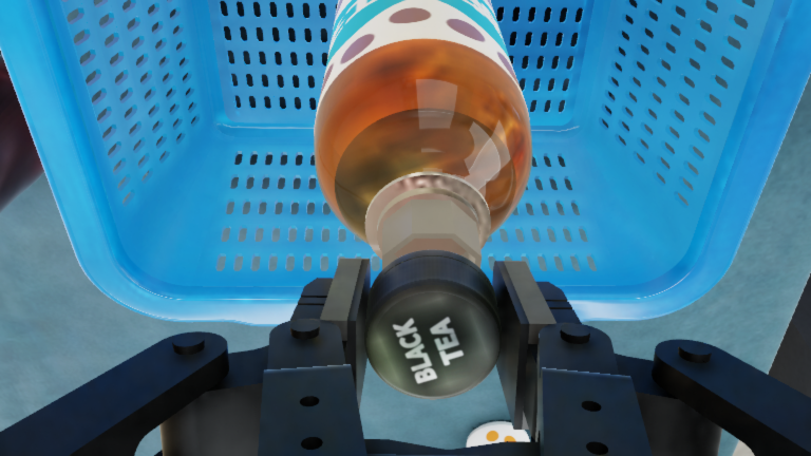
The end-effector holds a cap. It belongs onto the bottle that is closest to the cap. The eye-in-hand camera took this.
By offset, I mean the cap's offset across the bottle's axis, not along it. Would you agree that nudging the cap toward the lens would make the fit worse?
No

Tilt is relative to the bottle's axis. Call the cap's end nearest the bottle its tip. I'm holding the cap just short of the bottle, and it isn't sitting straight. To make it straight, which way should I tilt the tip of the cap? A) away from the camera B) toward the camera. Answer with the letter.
B

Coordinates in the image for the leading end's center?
(431, 307)

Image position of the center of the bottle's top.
(430, 272)

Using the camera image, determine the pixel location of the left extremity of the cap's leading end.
(367, 311)

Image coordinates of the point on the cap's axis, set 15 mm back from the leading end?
(433, 342)

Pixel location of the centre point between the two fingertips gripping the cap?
(431, 309)

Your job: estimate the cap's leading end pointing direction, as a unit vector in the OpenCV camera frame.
[0.02, -0.38, 0.93]

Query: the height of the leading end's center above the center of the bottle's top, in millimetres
6 mm

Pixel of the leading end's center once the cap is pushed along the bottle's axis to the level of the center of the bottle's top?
(430, 289)
